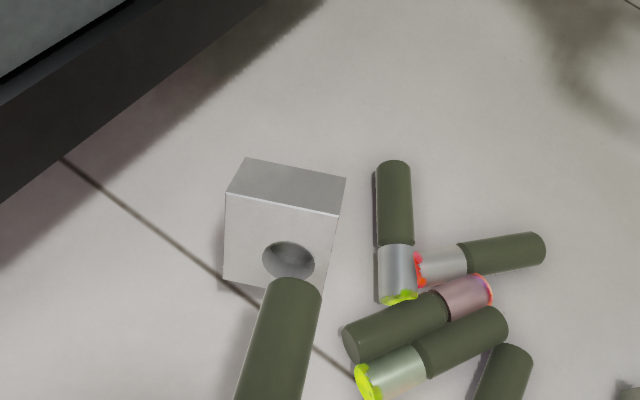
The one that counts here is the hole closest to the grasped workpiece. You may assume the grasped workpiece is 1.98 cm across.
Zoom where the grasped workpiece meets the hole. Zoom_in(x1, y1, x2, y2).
zoom_in(110, 70, 440, 400)
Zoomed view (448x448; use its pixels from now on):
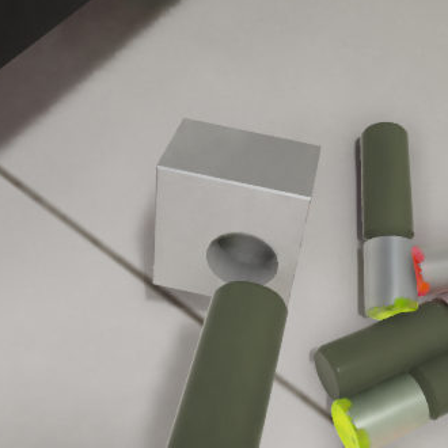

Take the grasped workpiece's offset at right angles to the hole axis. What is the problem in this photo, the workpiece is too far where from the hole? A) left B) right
B

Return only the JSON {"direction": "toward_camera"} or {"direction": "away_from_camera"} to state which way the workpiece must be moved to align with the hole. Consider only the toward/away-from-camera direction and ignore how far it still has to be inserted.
{"direction": "away_from_camera"}

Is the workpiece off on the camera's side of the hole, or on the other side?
the camera's side

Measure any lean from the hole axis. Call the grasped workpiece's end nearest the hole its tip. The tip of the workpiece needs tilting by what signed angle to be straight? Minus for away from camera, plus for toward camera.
-16°

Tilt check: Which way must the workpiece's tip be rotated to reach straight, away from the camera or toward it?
The tip must be rotated 16° away from the camera.
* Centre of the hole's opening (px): (242, 261)
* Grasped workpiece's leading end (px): (251, 299)
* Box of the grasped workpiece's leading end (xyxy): [215, 279, 288, 317]
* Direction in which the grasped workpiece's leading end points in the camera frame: [0.19, -0.76, 0.63]
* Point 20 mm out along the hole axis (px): (227, 310)
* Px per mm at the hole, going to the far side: 2.5
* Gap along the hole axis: 23.1 mm
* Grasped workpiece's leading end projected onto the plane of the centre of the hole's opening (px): (266, 241)
